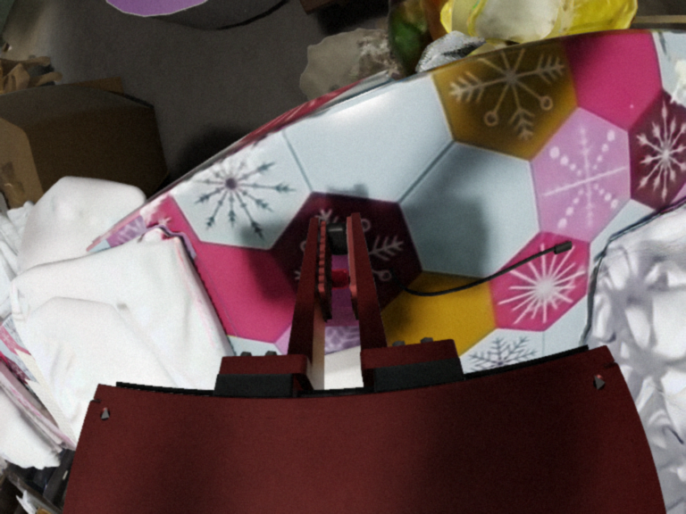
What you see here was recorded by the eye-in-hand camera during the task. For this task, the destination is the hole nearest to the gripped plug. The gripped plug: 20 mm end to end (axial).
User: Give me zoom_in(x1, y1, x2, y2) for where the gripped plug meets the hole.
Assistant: zoom_in(300, 210, 400, 310)
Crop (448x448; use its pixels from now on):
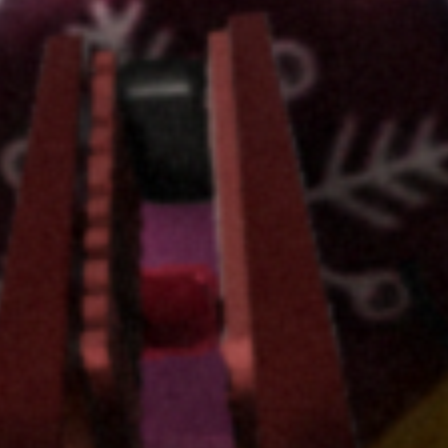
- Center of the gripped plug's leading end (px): (182, 192)
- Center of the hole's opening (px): (158, 311)
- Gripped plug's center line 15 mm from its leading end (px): (164, 98)
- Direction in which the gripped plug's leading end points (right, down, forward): [0.12, 0.63, 0.77]
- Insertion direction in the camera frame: [0.22, 0.56, 0.80]
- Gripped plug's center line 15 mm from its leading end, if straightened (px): (149, 109)
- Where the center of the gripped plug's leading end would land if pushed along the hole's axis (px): (218, 284)
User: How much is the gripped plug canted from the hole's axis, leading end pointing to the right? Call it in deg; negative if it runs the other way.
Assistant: -7
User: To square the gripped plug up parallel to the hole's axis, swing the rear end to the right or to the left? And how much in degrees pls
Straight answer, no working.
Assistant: Left, 7°
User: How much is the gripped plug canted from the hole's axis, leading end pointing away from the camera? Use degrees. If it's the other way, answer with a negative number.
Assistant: -2
